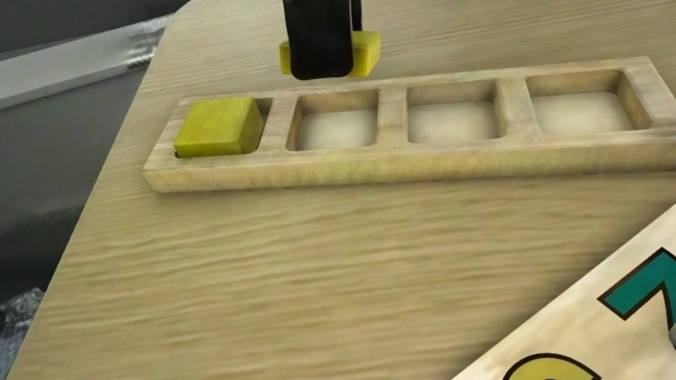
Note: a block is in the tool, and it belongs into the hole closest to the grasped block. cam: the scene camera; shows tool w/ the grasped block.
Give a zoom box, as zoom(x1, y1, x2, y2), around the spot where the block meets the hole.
zoom(240, 0, 430, 190)
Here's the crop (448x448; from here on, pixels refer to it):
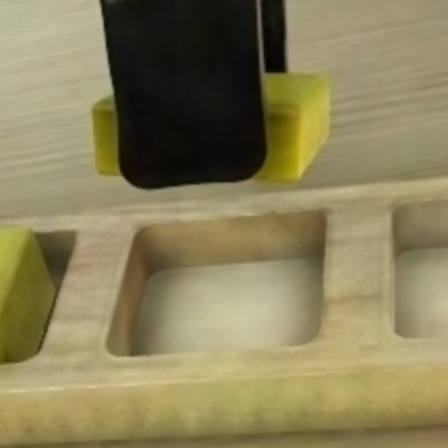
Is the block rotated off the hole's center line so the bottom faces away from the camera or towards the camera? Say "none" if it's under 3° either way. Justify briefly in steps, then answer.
If it were straight, the block would be seen about 59° from end-on
It's seen about 77° from end-on
Its tail end leans 77 - 59 = 18° away from the camera, so its bottom points towards the camera
Answer: Towards
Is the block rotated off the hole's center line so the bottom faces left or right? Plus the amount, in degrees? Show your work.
Bottom at (218, 157)
10 mm back along its center line: (217, 93)
If it were straight, that would be at (207, 101)
The difference has a component of 11.5 px right
At about 6.4 px/mm, that's 11.5 / 6.4 = 1.8 mm
Its tail end leans asin(1.8 / 10) = 10° that way, so its bottom points left
Answer: Left, 10°
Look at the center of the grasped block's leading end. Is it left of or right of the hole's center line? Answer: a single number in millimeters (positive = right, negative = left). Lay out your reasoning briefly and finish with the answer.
Bottom at (218, 157), hole at (220, 279)
Gap along the axis ≈ 28.7 mm
Pushed straight in, it lands at (246, 294)
Its miss has a component of 22.6 px right
Scale that way ≈ 5.46 px/mm
Offset = 22.6 / 5.46 = 4.1 mm
Answer: 4.1
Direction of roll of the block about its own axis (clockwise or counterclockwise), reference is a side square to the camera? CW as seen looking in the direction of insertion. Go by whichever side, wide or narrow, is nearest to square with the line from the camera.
Clockwise
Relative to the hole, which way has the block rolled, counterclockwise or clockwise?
Clockwise
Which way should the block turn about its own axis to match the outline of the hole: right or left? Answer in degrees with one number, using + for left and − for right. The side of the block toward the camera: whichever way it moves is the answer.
-6
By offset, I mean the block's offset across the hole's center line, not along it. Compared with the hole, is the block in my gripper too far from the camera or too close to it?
It's too close to the camera.
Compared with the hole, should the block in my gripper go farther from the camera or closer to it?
It should go farther from the camera.
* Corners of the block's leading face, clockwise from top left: (94, 176), (153, 133), (329, 139), (297, 185)
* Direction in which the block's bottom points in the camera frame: [0.02, 0.88, 0.47]
